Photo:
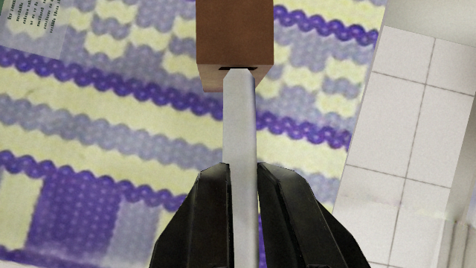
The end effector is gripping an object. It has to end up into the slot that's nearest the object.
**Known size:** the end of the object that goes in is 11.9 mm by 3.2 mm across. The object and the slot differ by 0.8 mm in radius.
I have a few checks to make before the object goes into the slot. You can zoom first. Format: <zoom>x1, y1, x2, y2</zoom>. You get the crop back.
<zoom>130, 30, 300, 200</zoom>
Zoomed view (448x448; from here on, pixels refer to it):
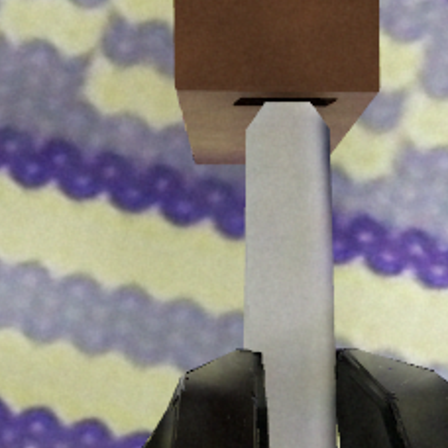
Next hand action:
Roll the object 6 degrees clockwise, as seen from its tail end. Then push it straight in.
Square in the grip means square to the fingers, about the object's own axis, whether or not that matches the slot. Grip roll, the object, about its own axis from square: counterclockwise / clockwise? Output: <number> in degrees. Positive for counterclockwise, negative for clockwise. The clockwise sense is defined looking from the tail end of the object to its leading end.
6
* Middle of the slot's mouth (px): (284, 102)
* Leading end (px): (287, 103)
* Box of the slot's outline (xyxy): [233, 97, 337, 106]
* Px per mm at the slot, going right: 7.6
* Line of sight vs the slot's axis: 76 degrees
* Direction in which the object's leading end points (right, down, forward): [-0.01, -1.00, 0.02]
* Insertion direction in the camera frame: [-0.01, -1.00, 0.02]
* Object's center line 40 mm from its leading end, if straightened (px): (290, 409)
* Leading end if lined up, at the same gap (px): (284, 104)
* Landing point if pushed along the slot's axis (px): (287, 101)
